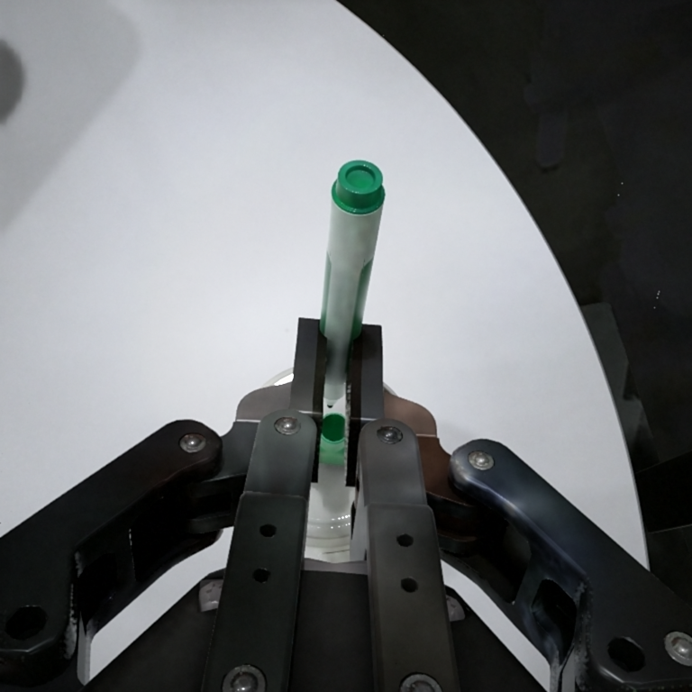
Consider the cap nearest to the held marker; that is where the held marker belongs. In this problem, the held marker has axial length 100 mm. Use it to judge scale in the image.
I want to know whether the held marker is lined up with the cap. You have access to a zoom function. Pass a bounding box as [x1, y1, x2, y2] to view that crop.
[270, 370, 370, 470]
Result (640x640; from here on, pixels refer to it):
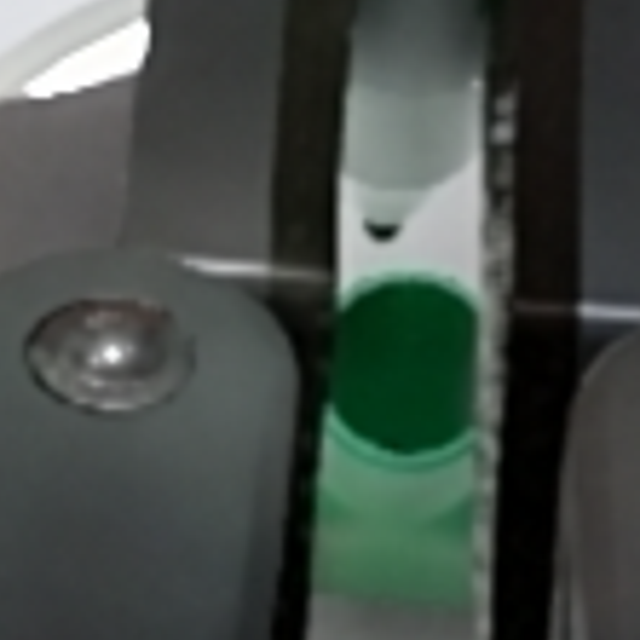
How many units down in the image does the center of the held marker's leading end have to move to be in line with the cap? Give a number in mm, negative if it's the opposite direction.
-0.1
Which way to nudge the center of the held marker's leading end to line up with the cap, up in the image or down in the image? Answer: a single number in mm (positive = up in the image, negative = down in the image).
0.1
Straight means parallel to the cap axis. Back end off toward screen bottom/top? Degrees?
Toward screen top, 12°
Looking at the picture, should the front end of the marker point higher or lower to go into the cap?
higher
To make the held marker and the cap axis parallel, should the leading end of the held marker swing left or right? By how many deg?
Right, 1 degree
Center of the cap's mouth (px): [408, 366]
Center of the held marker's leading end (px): [379, 243]
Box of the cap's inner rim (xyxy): [318, 278, 498, 455]
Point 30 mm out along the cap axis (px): [432, 229]
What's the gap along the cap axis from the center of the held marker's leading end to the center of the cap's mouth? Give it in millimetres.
Hard to tell when looking along the axis: roughly 11 to 37 mm. A side view would settle it.
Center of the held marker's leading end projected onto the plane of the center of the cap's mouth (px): [363, 367]
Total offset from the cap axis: 2.4 mm
